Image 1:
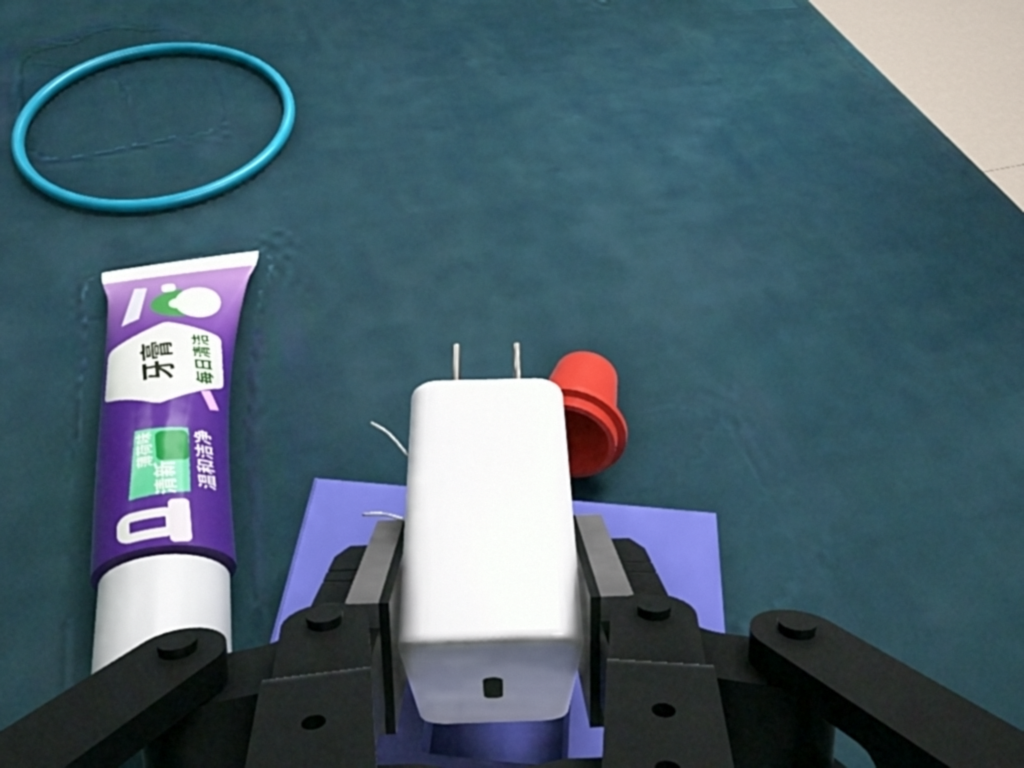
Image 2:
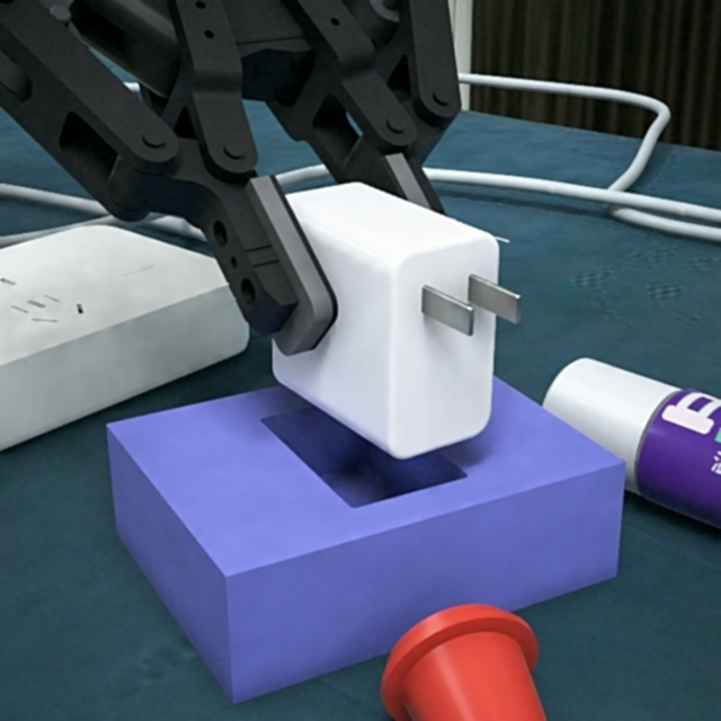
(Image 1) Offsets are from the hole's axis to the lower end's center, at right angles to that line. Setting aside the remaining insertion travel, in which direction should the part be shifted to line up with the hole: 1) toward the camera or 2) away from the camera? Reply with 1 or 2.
1
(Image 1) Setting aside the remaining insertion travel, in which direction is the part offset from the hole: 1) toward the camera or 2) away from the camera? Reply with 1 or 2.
2
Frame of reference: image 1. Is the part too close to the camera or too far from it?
Too far
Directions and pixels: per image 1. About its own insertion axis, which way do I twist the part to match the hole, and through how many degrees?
Clockwise, through 7 degrees.
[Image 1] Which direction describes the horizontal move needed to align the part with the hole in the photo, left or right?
Right
